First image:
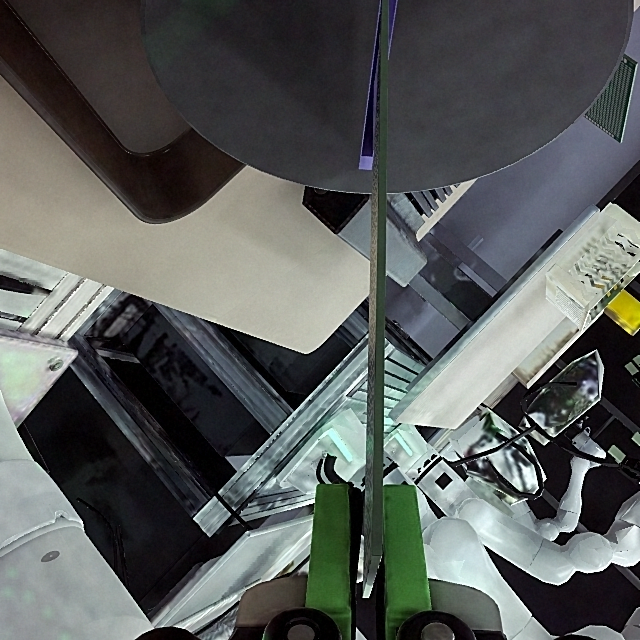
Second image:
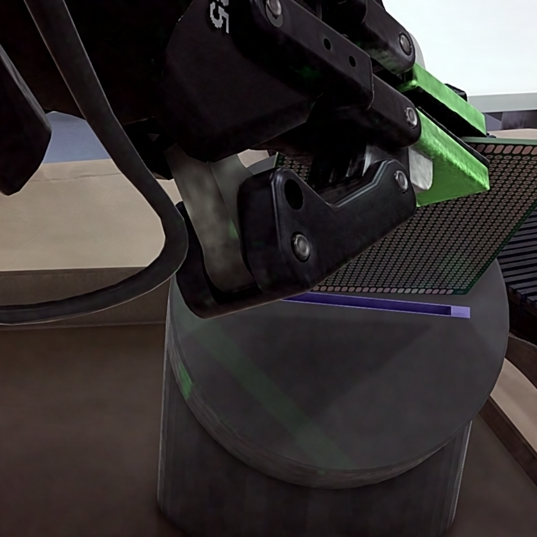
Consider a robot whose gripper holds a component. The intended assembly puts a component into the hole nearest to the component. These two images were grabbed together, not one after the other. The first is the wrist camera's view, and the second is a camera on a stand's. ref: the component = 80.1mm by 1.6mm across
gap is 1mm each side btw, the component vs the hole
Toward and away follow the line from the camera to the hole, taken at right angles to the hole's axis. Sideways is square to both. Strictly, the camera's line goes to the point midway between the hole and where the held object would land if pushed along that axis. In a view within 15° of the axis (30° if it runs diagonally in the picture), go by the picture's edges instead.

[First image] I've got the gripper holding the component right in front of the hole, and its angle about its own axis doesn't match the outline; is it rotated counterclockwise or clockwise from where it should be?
It's rotated 3.6° counterclockwise from where it should be.
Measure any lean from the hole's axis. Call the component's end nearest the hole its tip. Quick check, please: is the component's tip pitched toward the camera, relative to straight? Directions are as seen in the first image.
No
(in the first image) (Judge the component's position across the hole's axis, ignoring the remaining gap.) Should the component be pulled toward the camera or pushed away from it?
pulled
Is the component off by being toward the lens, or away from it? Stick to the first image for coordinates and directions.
Away from the lens, 3.1 mm.
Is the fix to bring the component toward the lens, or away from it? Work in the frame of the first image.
Toward the lens, 3.1 mm.
